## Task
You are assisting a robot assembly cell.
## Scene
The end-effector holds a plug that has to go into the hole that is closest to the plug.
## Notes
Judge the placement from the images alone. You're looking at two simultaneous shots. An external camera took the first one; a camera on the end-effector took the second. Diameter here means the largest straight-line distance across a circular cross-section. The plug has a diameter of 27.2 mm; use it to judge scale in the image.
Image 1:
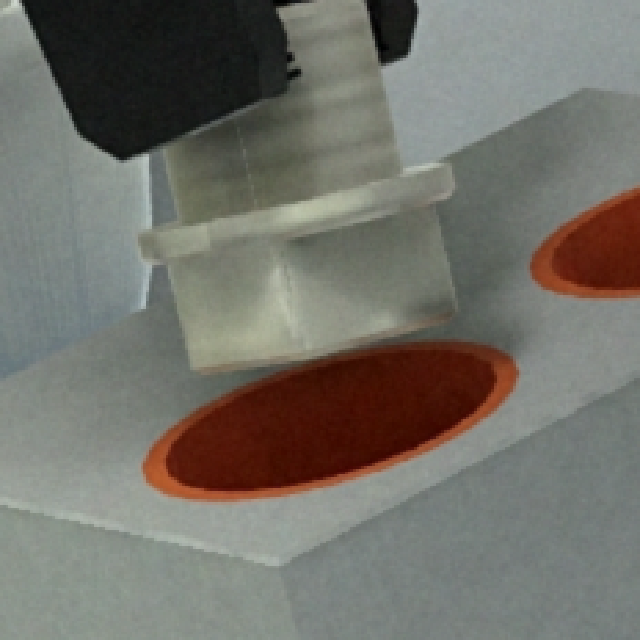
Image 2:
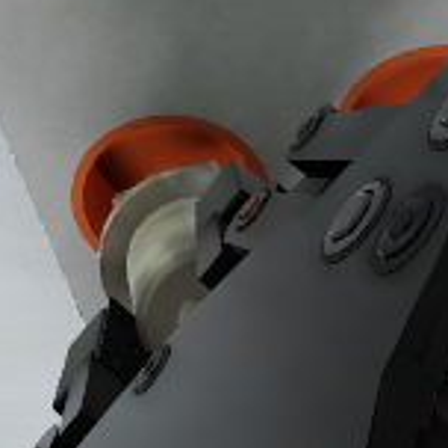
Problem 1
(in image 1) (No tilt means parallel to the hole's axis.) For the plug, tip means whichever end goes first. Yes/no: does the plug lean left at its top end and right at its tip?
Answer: no
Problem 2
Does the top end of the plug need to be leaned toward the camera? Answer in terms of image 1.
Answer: Yes
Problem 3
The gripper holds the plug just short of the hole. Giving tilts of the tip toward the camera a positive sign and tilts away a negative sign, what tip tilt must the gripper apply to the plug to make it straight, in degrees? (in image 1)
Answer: -15°
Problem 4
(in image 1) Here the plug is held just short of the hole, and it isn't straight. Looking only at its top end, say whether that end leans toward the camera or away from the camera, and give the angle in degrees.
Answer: Away from the camera, 15°
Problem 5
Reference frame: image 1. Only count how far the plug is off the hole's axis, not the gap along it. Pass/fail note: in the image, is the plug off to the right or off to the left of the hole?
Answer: Off to the right
